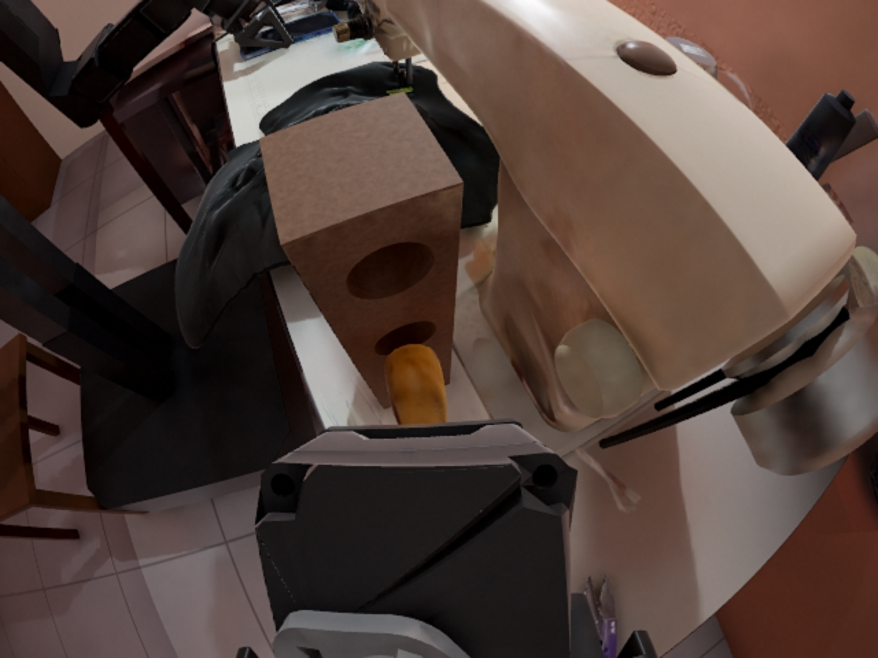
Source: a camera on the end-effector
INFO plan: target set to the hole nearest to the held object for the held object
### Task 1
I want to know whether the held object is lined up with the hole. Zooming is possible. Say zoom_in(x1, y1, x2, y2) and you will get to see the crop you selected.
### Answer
zoom_in(320, 310, 500, 490)
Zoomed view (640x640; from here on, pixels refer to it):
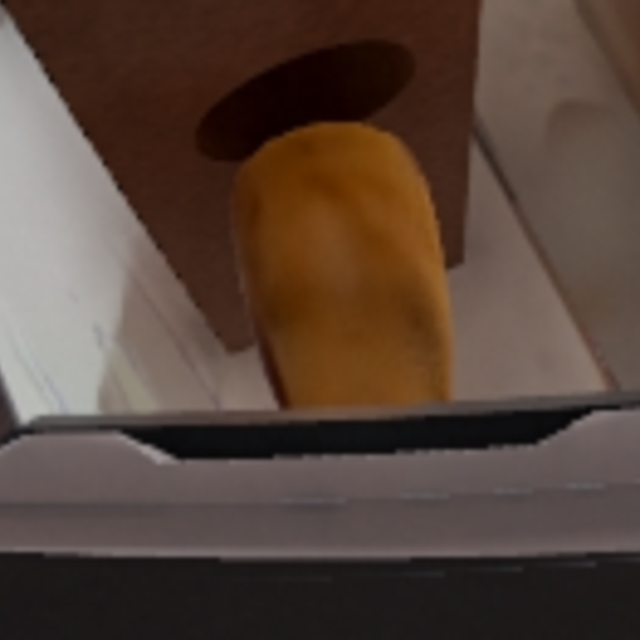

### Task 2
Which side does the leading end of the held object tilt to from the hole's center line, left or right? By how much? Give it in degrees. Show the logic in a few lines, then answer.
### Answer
Leading end at (317, 138)
30 mm back along its center line: (359, 364)
If it were straight, that would be at (405, 351)
The difference has a component of 47.1 px left
At about 8.18 px/mm, that's 47.1 / 8.18 = 5.8 mm
Its back end leans asin(5.8 / 30) = 11° that way, so its leading end points right
Final answer: Right, 11 degrees

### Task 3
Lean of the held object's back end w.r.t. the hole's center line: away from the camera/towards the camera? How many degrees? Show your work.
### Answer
If it were straight, the held object would be seen about 70° from end-on
It's seen about 69° from end-on
Its back end leans 70 - 69 = 1° towards the camera, so its leading end points away from the camera
Final answer: Towards, 1 degree

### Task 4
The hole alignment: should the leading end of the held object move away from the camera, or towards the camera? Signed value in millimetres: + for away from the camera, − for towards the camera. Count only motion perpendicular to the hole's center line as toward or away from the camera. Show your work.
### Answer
Leading end at (317, 138), hole at (306, 104)
Gap along the axis ≈ 4.0 mm
Pushed straight in, it lands at (306, 111)
Its miss has a component of 6.8 px away from the camera
Scale that way ≈ 2.84 px/mm
Offset = 6.8 / 2.84 = 2.4 mm
Final answer: -2.4
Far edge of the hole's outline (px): (321, 142)
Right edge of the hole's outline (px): (416, 59)
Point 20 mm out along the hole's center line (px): (363, 243)
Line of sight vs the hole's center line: 68 degrees
